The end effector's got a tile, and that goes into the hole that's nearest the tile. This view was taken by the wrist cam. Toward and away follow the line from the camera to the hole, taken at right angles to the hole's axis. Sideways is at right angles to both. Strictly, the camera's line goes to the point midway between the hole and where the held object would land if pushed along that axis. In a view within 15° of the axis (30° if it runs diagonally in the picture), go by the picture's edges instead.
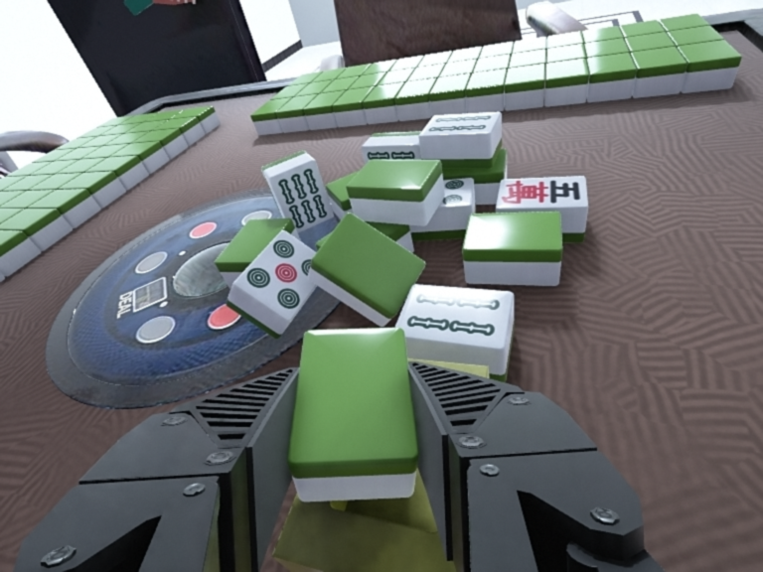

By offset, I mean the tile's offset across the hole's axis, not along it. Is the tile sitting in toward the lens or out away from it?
out

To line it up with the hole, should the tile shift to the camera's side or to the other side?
the camera's side

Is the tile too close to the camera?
No.

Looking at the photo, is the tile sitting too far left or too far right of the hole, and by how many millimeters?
Too far left, 11.9 mm

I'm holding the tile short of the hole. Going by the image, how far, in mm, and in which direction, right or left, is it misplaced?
11.9 mm, left

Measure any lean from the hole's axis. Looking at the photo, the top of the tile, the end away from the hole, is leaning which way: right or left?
right

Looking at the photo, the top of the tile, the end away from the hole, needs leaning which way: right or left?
left

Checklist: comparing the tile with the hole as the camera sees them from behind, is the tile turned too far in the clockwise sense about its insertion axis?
No
